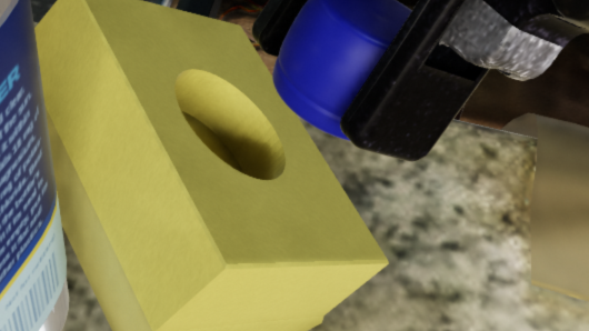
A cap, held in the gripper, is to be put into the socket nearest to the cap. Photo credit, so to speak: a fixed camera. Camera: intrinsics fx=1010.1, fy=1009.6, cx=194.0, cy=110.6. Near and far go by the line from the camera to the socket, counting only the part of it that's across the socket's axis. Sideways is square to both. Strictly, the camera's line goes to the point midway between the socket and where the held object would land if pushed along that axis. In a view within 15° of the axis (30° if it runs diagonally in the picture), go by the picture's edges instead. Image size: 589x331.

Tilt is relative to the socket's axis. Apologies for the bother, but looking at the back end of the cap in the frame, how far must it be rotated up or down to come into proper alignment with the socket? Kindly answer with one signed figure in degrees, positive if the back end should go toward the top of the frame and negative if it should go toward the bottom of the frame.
-17°

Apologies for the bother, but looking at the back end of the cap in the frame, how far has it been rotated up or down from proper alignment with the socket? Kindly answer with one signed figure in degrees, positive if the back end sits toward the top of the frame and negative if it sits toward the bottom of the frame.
+17°

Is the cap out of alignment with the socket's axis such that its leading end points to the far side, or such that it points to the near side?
far side

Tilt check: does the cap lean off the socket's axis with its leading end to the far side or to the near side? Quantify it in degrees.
far side, 5 degrees

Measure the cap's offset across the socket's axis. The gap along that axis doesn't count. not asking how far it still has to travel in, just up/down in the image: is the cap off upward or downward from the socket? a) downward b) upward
a

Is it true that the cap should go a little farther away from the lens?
Yes
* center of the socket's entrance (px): (231, 123)
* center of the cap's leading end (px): (332, 104)
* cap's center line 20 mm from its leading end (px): (373, 28)
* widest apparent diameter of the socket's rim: 143 px
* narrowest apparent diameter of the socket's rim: 63 px
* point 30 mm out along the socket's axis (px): (314, 40)
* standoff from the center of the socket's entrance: 26 mm
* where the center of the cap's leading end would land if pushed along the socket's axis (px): (254, 177)
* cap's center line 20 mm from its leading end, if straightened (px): (396, 43)
